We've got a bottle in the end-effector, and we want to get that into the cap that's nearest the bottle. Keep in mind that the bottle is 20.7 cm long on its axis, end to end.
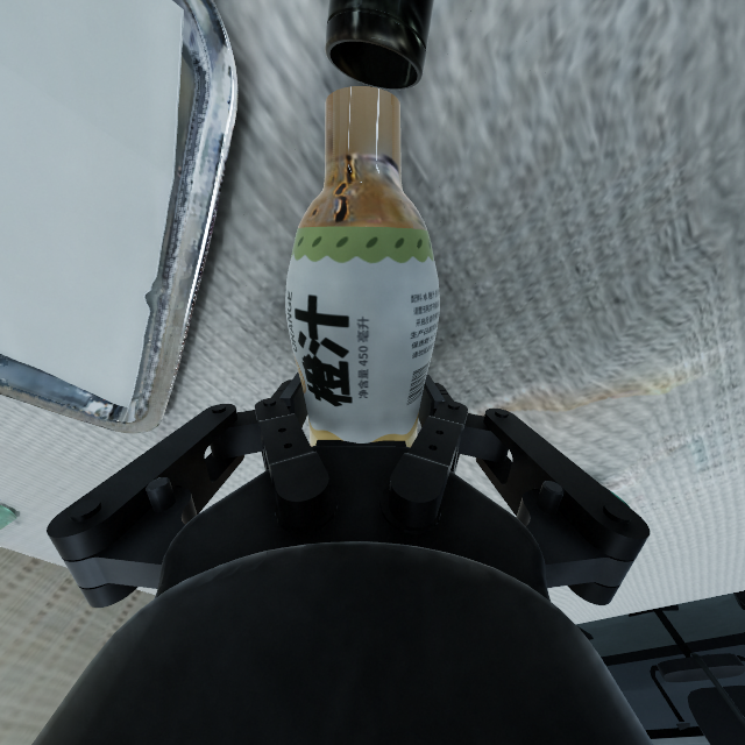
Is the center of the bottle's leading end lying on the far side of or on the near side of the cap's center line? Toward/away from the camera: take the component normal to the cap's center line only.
Far side
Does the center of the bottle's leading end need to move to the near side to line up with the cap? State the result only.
Yes
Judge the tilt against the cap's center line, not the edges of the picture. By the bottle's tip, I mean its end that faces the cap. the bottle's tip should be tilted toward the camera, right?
yes
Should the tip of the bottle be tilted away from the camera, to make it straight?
No
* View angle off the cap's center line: 72.8°
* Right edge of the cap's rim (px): (416, 79)
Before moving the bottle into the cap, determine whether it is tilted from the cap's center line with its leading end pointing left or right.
Left
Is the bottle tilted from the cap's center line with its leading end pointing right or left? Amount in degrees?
8.7° left
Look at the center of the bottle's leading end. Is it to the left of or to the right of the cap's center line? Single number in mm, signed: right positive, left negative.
-2
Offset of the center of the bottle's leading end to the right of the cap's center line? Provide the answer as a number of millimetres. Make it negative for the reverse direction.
-2
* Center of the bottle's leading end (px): (362, 106)
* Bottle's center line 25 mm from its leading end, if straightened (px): (353, 192)
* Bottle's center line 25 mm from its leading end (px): (363, 192)
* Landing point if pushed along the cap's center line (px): (367, 69)
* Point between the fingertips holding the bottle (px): (363, 388)
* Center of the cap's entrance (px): (374, 68)
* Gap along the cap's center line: 9 mm
